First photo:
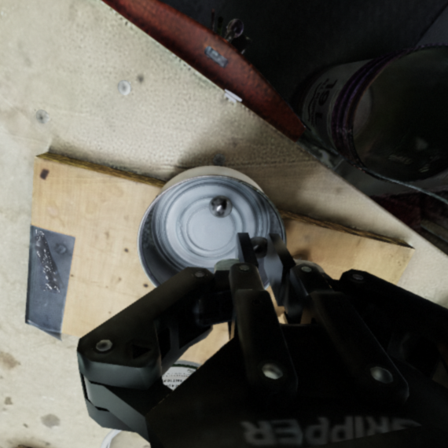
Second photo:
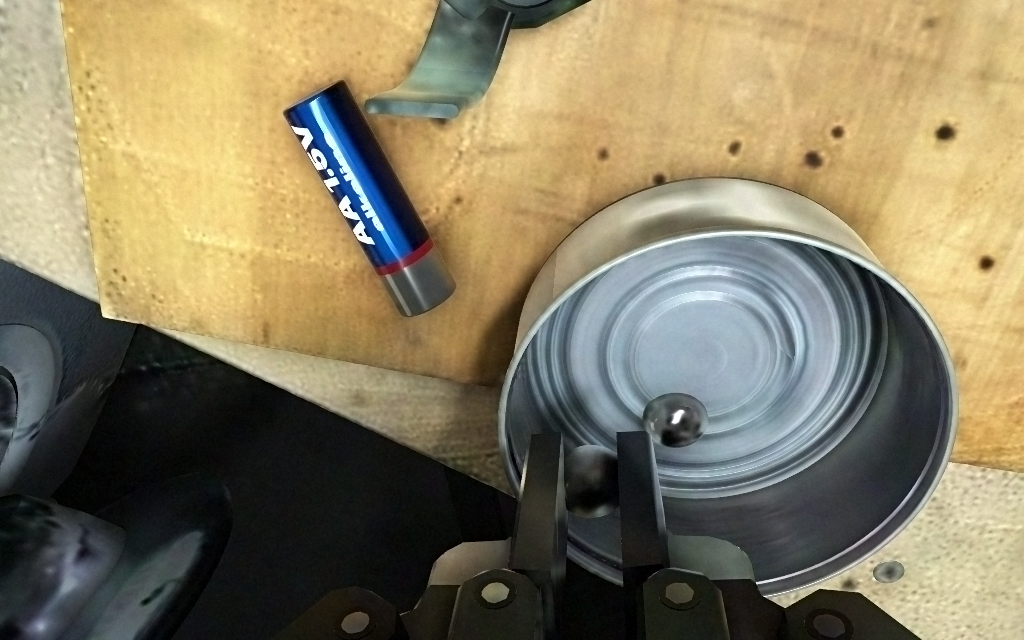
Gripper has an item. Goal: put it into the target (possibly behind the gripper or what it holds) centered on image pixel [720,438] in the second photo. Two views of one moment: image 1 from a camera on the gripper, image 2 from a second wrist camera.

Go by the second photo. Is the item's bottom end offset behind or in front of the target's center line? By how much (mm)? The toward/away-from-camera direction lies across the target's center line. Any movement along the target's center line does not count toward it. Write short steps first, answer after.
The second photo: leading end at (590,478), target at (720,438)
The first photo: leading end at (256,246), target at (211,248)
Let g be the gap along the axis, d the offset away from the second photo's camera, and s the offset to the right in the second photo
s ≈ -25.3 mm
In the second photo it looks 2.7 mm out along the axis: 0.58 g + 0.81 d + 0.11 s = 2.7
In the first photo it looks -0.7 mm out along the axis: 0.44 g - 0.9 d + 0.03 s = -0.7
Solving: g = 5.7 mm, d = 2.7 mm
Answer: behind, 2.7 mm

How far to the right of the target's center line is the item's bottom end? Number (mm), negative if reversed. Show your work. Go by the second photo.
Leading end at (590,478), target at (720,438)
Gap along the axis ≈ 5.6 mm
Pushed straight in, it lands at (590,461)
Its miss has a component of 131.2 px to the left
Scale that way ≈ 5.18 px/mm
Offset = 131.2 / 5.18 = 25.3 mm
Answer: -25.3

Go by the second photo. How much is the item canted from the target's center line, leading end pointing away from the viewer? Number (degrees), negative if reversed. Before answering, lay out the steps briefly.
Leading end at (590,478)
10 mm back along its center line: (590,503)
If it were straight, that would be at (590,512)
The difference has a component of 8.6 px toward the viewer
At about 4.41 px/mm, that's 8.6 / 4.41 = 2.0 mm
Its tail end leans asin(2.0 / 10) = 12° that way, so its leading end points away from the viewer
Answer: 12

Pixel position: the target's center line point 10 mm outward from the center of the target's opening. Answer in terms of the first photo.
(211,257)

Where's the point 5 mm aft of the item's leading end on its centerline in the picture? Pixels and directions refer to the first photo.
(258,252)

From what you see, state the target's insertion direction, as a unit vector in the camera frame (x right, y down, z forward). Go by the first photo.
[0.03, -0.41, 0.91]

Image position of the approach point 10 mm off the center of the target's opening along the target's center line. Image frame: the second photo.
(727,470)

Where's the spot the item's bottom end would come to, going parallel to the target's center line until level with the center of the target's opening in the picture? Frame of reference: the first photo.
(255,242)
